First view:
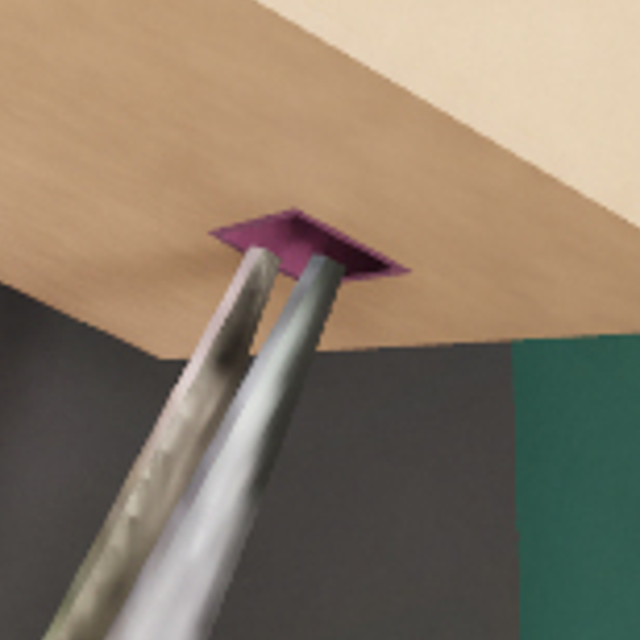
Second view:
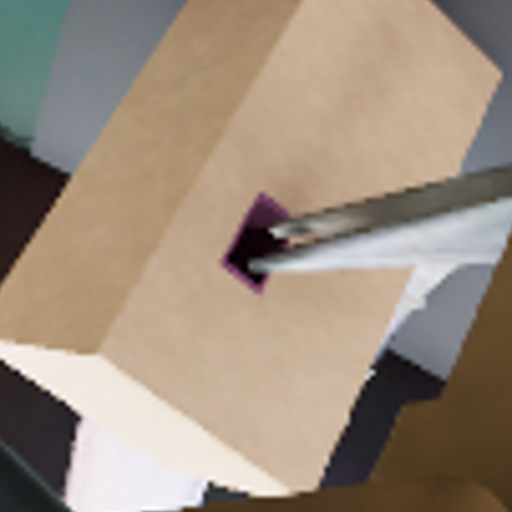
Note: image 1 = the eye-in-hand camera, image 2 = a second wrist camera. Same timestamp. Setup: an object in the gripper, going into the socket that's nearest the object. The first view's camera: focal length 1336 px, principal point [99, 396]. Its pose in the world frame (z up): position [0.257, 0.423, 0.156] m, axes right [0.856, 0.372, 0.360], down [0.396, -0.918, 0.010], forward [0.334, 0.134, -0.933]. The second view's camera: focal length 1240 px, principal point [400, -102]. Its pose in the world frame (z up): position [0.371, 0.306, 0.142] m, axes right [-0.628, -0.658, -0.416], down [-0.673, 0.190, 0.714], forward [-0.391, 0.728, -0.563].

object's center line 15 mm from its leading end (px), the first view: [185, 503]
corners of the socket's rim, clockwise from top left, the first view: [217, 235], [296, 215], [396, 268], [308, 282]
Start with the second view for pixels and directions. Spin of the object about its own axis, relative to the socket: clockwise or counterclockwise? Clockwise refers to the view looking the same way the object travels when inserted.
clockwise
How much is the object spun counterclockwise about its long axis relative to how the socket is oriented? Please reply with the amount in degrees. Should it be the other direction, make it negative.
-11
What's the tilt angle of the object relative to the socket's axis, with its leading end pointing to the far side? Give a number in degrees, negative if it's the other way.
-4
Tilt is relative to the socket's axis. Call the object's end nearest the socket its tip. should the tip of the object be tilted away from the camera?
yes
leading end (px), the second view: [262, 246]
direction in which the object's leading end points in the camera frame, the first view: [0.41, -0.91, 0.02]
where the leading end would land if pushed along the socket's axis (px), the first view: [300, 247]
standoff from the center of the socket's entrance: 0.05 cm
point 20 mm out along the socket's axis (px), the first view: [171, 587]
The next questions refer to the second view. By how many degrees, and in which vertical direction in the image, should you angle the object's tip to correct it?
6° up
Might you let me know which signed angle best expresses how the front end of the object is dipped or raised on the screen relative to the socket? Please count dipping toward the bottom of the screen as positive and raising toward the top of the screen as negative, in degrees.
+6°
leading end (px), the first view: [297, 255]
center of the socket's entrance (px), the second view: [260, 242]
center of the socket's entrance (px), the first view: [303, 251]
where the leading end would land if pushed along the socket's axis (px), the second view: [260, 246]
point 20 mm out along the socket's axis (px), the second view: [356, 243]
